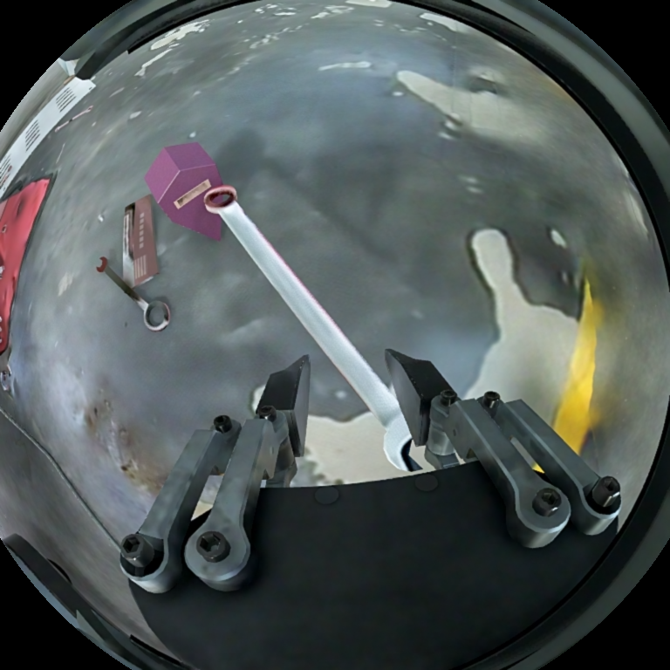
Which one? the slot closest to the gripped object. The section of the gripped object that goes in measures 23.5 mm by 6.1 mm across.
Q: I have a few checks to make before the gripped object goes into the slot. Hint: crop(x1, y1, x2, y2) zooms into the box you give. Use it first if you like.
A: crop(130, 130, 300, 300)
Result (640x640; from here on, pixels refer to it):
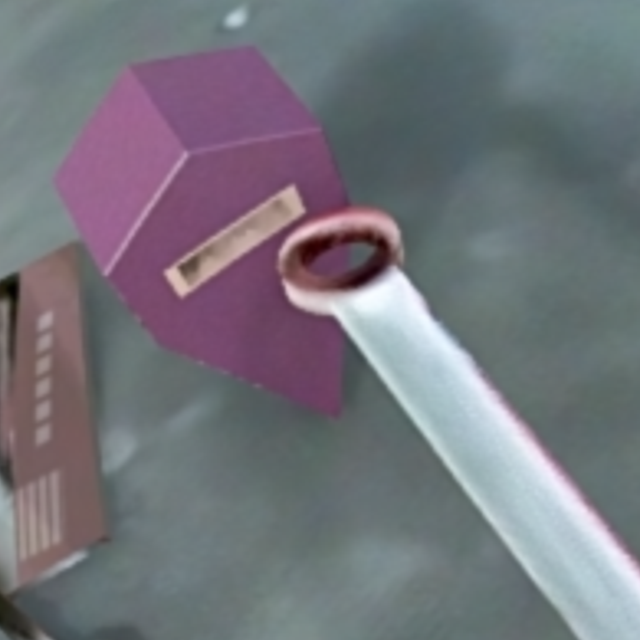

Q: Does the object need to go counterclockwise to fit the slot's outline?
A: Yes

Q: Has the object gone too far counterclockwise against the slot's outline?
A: No

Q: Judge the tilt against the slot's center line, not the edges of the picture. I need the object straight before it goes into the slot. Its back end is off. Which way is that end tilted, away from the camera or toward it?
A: Toward the camera.

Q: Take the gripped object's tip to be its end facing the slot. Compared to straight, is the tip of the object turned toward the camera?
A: No

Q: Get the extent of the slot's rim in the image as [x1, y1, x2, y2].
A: [176, 193, 293, 287]

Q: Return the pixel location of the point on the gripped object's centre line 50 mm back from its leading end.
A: (434, 376)

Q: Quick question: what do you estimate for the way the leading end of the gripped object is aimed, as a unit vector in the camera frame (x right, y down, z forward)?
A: [-0.62, -0.77, 0.17]

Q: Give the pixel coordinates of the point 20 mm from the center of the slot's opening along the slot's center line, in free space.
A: (277, 300)

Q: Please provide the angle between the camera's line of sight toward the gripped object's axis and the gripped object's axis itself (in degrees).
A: 41°

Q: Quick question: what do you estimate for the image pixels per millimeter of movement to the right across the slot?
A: 5.1

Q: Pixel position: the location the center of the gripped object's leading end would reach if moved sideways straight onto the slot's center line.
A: (259, 275)

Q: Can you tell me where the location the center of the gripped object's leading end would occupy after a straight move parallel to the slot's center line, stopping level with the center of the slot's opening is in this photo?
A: (291, 195)
